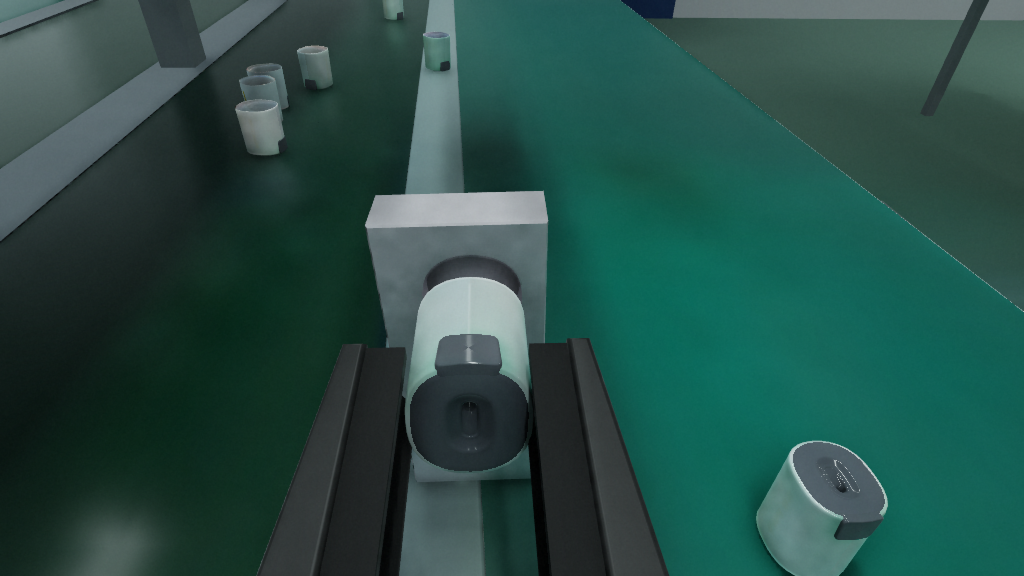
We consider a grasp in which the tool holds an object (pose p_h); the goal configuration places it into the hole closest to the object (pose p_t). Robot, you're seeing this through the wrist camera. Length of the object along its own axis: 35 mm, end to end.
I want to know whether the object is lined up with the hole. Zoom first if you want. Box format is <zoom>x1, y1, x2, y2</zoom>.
<zoom>290, 130, 660, 500</zoom>
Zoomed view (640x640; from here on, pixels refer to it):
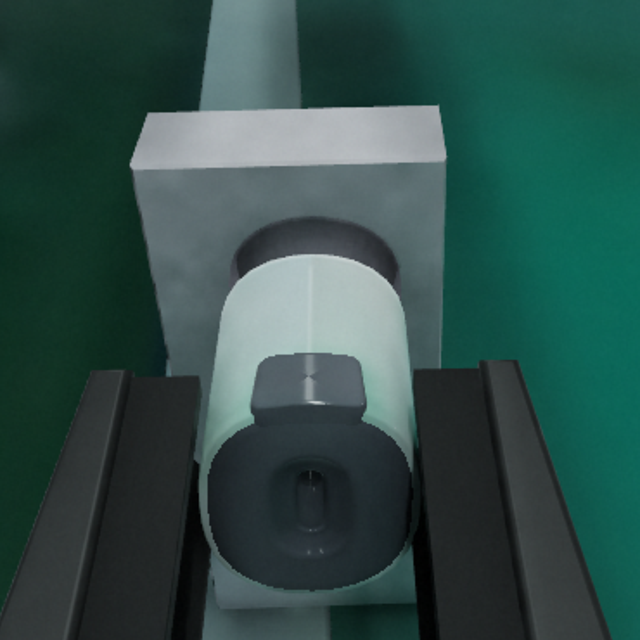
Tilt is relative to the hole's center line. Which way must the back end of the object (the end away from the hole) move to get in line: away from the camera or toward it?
Away from the camera
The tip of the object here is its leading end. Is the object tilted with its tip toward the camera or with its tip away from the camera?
It's tilted 8° with its tip away from the camera.
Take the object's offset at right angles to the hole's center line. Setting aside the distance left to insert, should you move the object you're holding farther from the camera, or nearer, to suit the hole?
Farther
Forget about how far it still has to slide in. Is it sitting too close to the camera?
Yes
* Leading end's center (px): (313, 343)
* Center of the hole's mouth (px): (315, 294)
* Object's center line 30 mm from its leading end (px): (311, 478)
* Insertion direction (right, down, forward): [-0.03, -0.60, 0.80]
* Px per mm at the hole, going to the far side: 4.8
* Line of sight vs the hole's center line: 38°
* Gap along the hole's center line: 17 mm
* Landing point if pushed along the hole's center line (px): (316, 275)
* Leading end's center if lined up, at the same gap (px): (312, 363)
